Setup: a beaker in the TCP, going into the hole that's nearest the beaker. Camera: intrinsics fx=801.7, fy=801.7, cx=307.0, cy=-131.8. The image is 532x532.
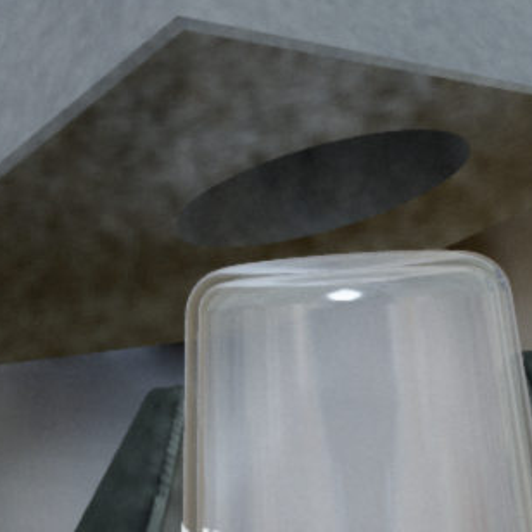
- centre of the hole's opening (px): (325, 193)
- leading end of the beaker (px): (345, 262)
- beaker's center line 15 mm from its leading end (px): (358, 441)
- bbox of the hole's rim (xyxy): [174, 130, 469, 246]
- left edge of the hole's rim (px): (176, 236)
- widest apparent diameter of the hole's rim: 307 px
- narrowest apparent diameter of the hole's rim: 85 px
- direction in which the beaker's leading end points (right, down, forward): [-0.06, -0.87, 0.50]
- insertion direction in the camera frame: [-0.24, -0.77, 0.59]
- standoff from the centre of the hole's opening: 7.8 mm
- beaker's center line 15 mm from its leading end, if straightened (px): (389, 436)
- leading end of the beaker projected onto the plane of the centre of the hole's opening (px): (326, 186)
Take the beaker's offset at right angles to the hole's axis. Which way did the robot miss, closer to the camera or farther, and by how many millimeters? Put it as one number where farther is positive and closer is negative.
-2.9 mm
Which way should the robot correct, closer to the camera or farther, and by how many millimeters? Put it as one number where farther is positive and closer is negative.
+2.9 mm
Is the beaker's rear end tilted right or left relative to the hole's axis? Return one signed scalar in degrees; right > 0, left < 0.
-10.9
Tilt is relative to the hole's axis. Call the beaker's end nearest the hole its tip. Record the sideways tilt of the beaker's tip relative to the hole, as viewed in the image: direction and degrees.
Right, 10.9°
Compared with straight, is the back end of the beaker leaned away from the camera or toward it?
Away from the camera
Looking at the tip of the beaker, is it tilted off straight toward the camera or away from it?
Toward
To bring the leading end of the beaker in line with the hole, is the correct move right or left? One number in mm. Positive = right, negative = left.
-0.2
